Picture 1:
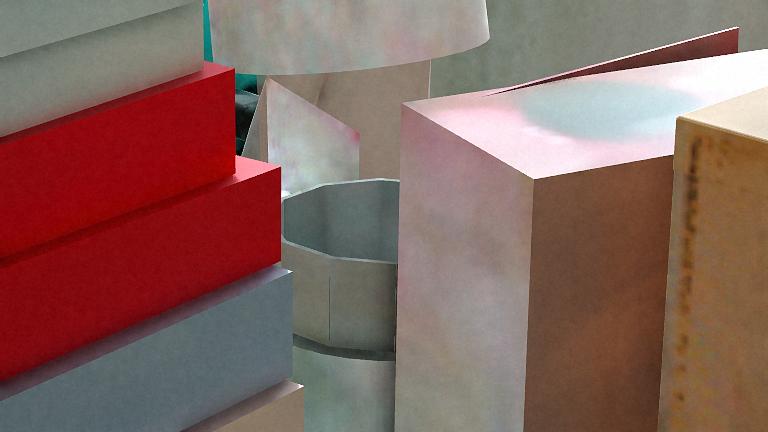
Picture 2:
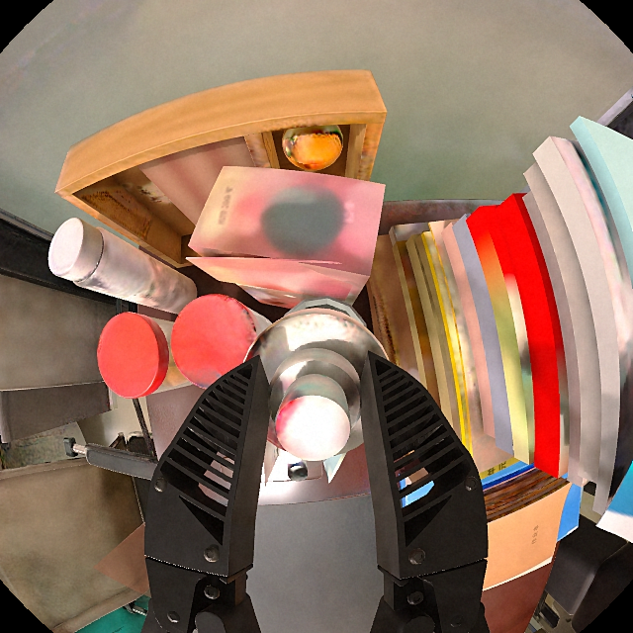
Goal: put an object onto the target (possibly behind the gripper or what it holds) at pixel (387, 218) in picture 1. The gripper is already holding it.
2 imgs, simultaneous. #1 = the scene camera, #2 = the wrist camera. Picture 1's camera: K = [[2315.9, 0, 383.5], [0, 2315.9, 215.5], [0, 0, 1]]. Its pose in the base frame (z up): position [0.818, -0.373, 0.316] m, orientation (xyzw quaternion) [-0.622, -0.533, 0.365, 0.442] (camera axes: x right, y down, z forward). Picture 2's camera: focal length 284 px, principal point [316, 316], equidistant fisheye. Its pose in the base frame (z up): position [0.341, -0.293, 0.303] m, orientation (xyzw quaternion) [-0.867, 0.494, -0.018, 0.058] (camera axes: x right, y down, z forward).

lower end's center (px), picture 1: [351, 50]
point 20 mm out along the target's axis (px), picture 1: [389, 132]
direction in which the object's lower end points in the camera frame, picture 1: [0.10, 0.97, 0.21]
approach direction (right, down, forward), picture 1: [-0.02, 0.94, 0.34]
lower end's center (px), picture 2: [317, 376]
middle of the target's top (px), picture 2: [322, 342]
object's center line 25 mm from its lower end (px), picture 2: [315, 393]
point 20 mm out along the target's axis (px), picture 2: [322, 341]
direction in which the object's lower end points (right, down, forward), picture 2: [0.03, -0.06, 1.00]
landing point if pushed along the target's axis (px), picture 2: [318, 370]
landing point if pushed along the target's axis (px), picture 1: [349, 197]
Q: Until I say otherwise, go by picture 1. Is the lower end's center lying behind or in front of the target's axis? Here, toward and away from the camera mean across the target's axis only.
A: behind
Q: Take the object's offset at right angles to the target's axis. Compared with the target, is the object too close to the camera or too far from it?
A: Too far
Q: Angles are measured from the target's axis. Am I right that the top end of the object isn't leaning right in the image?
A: Yes
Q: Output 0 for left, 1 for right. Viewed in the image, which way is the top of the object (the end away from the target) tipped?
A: 0
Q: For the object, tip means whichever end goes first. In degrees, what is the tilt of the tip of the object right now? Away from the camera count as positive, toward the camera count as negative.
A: -8°
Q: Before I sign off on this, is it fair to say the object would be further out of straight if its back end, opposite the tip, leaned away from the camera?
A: Yes
